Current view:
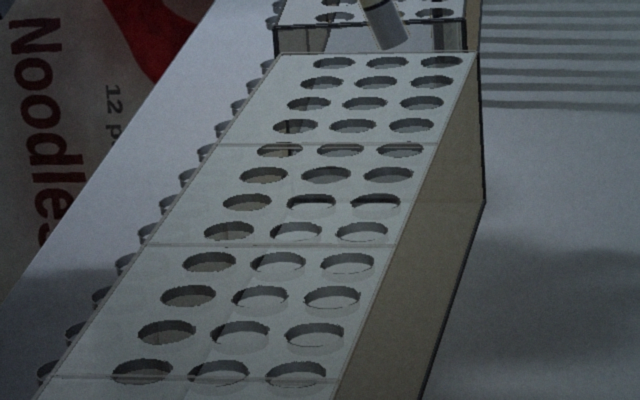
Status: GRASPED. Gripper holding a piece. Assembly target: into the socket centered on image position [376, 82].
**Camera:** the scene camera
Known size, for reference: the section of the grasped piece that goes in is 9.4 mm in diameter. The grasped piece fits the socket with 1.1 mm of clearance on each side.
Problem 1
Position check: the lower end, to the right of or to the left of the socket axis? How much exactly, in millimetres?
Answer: 5.8 mm right
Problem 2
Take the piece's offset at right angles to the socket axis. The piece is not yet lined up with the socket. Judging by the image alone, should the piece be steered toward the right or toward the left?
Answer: Toward the left
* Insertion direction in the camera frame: [0.07, 0.94, 0.33]
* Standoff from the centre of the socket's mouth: 11.1 mm
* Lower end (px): (395, 43)
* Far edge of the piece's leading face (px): (395, 39)
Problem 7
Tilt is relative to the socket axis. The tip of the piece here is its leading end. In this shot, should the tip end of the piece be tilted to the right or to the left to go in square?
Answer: It should be tilted to the left.
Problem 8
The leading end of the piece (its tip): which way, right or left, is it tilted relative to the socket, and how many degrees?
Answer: Right, 20°
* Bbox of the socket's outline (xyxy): [355, 76, 397, 88]
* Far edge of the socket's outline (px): (376, 76)
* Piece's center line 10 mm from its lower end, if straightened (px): (393, 8)
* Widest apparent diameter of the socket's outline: 42 px
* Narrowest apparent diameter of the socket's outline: 12 px
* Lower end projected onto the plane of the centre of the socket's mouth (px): (397, 82)
